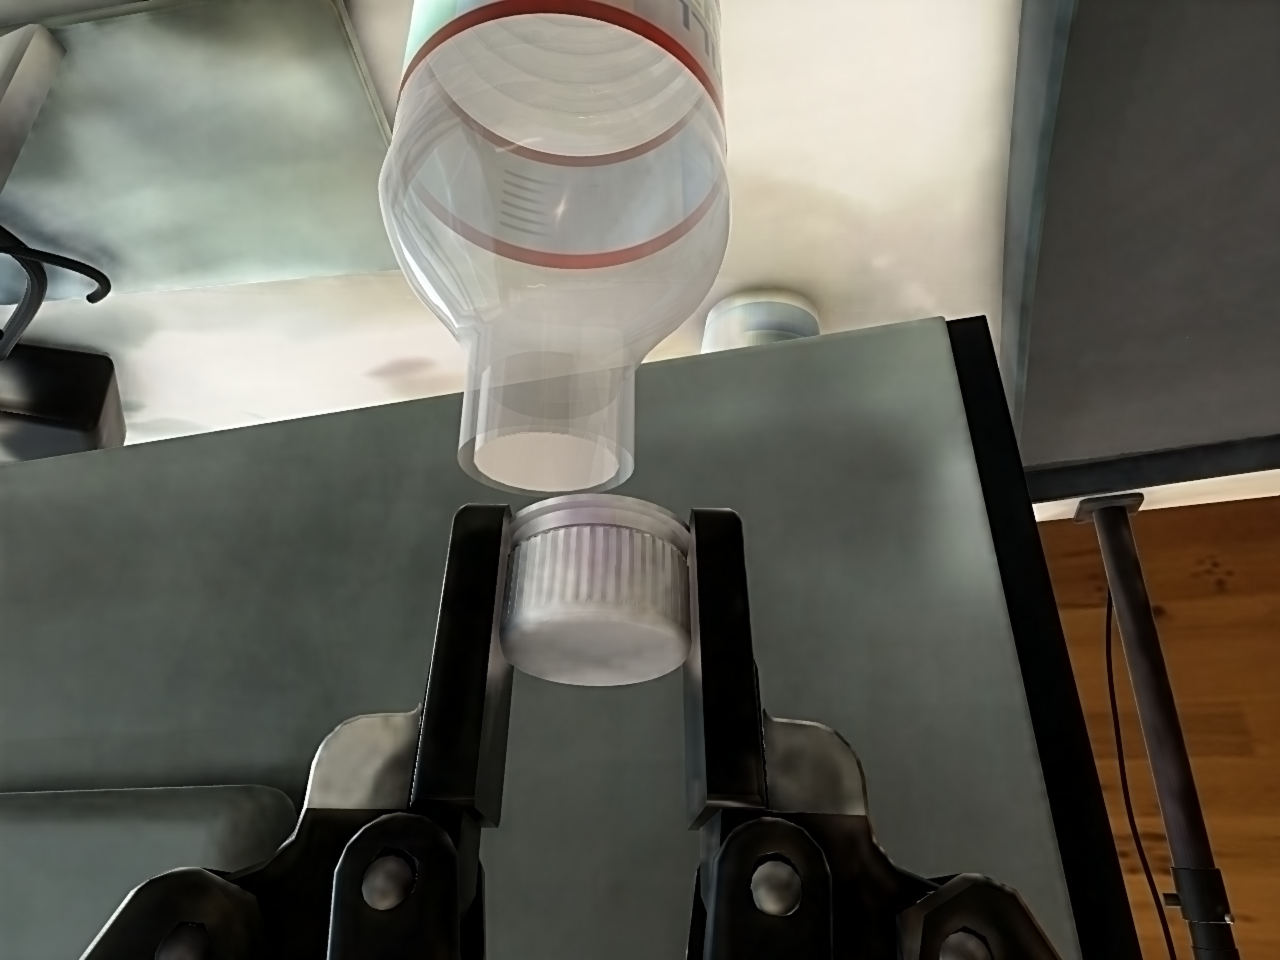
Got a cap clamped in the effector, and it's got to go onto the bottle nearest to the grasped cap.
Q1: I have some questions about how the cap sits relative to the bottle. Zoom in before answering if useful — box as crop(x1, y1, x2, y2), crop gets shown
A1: crop(420, 300, 820, 700)
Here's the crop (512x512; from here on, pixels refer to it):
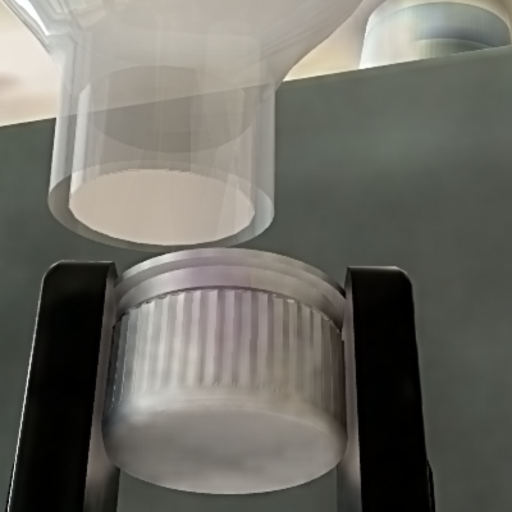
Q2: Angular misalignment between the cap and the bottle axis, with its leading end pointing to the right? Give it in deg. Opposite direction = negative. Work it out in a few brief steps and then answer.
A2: Leading end at [228, 311]
10 mm back along its center line: [225, 395]
If it were straight, that would be at [226, 401]
The difference has a component of 2.1 px to the left
At about 9.5 px/mm, that's 2.1 / 9.5 = 0.2 mm
Its back end leans asin(0.2 / 10) = 1° that way, so its leading end points to the right
=> 1
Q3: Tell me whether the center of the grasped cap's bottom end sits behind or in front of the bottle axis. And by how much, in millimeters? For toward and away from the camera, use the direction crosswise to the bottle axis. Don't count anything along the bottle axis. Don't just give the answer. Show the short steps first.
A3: Leading end at [228, 311], bottle at [162, 211]
Gap along the axis ≈ 14.3 mm
Pushed straight on, it lands at [231, 194]
Its miss has a component of 19.4 px toward the viewer
Scale that way ≈ 3.54 px/mm
Offset = 19.4 / 3.54 = 5.5 mm
=> In front, 5.5 mm
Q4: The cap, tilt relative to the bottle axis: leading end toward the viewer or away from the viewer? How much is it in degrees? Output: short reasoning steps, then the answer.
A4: Leading end at [228, 311]
10 mm back along its center line: [225, 395]
If it were straight, that would be at [226, 401]
The difference has a component of 4.4 px toward the viewer
At about 2.31 px/mm, that's 4.4 / 2.31 = 1.9 mm
Its back end leans asin(1.9 / 10) = 11° that way, so its leading end points away from the viewer
=> Away, 11°
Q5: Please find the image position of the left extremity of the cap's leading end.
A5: [103, 305]
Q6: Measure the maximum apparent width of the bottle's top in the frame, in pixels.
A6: 185 px
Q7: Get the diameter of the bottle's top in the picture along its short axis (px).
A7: 75 px
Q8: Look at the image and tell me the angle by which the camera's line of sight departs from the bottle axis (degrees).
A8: 66°
